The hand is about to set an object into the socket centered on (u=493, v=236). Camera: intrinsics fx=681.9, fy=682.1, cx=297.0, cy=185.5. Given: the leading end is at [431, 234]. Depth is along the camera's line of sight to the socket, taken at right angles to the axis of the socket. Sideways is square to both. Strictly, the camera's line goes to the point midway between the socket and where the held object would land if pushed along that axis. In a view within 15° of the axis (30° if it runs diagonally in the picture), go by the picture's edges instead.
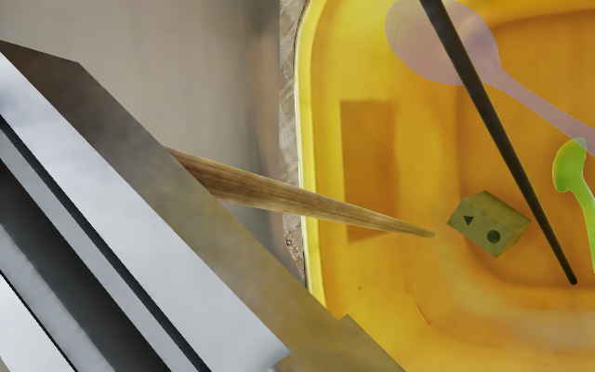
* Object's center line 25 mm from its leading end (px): [413, 230]
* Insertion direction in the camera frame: [0.49, -0.09, 0.87]
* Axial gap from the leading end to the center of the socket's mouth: 41.1 mm
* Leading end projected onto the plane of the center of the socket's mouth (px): [462, 220]

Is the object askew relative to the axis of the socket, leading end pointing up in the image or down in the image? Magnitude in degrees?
8° down

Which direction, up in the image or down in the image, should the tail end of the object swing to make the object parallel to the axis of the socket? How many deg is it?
8° down

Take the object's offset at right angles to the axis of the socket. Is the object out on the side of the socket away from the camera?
Yes

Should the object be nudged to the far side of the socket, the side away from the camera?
No

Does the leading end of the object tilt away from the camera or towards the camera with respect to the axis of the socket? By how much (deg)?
10° away

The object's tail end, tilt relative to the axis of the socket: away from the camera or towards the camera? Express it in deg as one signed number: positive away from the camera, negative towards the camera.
-10

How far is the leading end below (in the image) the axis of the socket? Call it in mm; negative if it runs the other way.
-12.0

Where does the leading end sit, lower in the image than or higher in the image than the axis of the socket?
Higher
